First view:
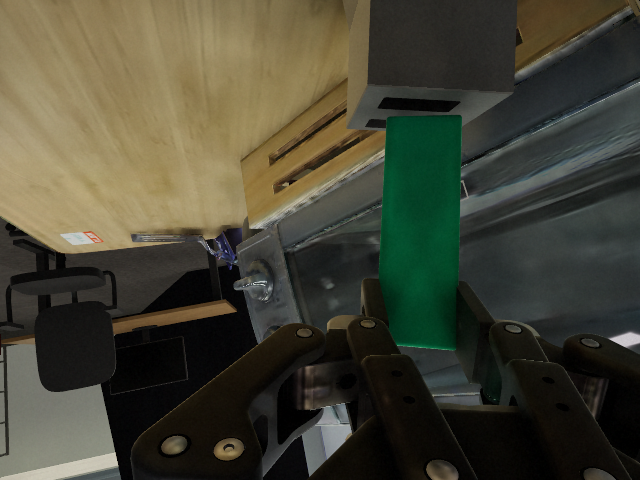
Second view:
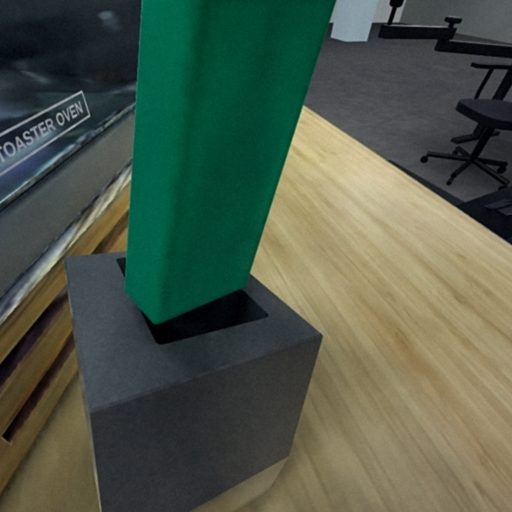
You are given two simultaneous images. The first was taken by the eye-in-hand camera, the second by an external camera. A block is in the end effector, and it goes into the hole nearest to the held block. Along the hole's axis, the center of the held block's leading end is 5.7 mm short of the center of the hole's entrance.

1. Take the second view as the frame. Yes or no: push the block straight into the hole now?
No. Tilt the block's tail end 7° to the left and 7° further from the camera, pivoting on its leading end. Turn it 16° clockwise, as seen from its tail end. Move the block 4.8 mm to the right and 1.6 mm nearer to the camera. Then slide it straight in.

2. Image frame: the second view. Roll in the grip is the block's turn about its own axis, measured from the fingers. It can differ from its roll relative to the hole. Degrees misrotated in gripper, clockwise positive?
-11°

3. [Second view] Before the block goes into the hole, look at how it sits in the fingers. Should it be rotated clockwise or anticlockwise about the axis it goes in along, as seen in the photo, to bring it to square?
It should be rotated clockwise.
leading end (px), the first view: [423, 122]
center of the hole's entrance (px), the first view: [417, 105]
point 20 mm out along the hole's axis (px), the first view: [415, 154]
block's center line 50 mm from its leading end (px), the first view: [419, 241]
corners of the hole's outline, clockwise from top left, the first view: [384, 97], [461, 101], [448, 112], [376, 108]
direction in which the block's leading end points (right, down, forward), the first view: [0.07, -0.98, 0.16]
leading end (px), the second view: [189, 289]
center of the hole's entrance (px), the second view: [206, 312]
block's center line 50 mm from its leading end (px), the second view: [234, 66]
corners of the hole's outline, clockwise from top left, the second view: [139, 308], [241, 288], [270, 316], [157, 346]
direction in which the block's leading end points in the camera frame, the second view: [-0.23, 0.83, 0.51]
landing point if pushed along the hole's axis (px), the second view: [188, 308]
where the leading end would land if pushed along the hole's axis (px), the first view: [423, 108]
